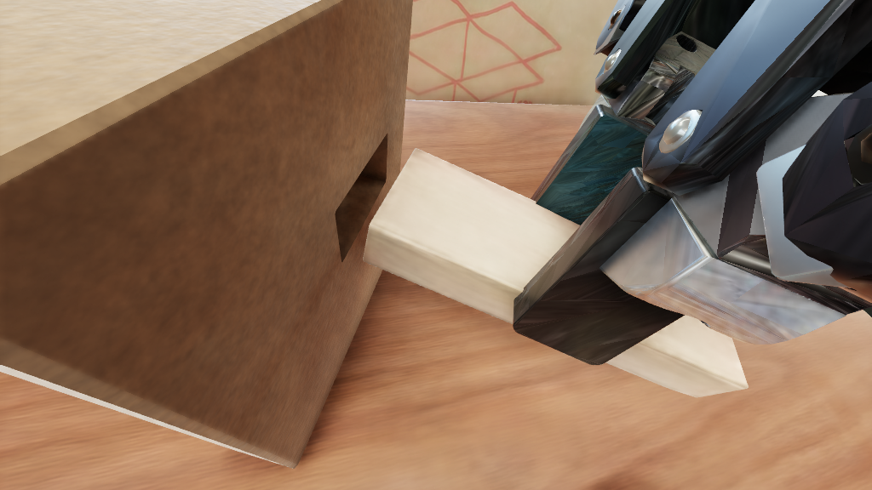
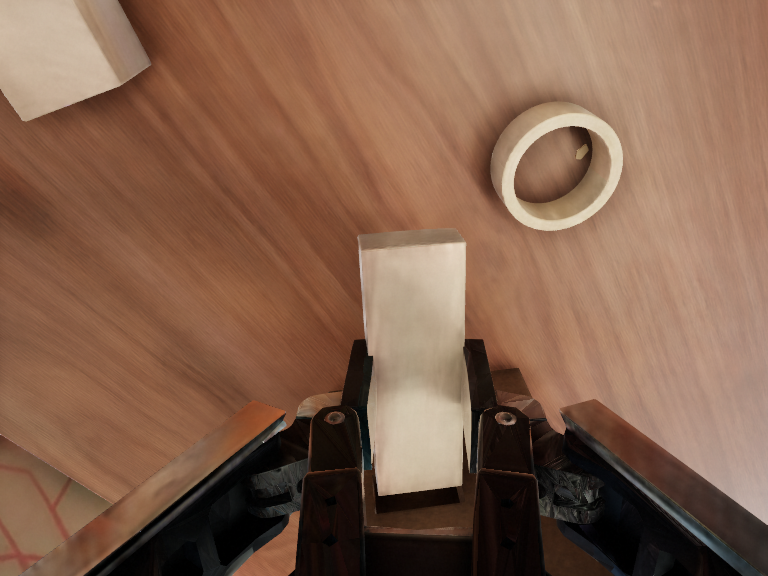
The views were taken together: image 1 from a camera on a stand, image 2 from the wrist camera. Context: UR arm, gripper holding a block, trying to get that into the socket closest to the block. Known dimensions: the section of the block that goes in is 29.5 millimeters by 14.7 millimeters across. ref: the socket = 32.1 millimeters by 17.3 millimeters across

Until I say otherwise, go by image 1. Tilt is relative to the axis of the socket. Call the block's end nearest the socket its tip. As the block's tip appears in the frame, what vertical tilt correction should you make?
Tip tilted down

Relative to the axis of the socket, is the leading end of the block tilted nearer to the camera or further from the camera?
Nearer

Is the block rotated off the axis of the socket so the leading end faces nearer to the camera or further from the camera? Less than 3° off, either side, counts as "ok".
Nearer

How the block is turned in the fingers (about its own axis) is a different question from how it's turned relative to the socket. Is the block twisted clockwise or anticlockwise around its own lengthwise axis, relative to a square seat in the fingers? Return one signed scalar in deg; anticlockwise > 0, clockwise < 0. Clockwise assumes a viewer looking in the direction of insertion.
10

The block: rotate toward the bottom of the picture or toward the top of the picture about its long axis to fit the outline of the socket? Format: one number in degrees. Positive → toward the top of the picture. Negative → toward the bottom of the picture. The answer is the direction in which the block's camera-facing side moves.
2

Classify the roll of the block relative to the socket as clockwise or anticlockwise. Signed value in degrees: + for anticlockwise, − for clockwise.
2

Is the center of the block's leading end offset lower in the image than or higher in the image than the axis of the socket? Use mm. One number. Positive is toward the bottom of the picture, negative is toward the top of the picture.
0.1
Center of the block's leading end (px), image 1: (389, 201)
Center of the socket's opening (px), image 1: (365, 194)
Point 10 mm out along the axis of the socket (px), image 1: (403, 205)
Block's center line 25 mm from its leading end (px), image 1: (480, 240)
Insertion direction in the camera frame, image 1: [-0.96, -0.27, 0.03]
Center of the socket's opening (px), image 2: (417, 486)
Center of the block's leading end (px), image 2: (417, 476)
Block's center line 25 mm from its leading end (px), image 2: (415, 419)
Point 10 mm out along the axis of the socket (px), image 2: (415, 469)
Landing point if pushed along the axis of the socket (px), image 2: (418, 487)
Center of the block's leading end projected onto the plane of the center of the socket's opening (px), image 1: (365, 194)
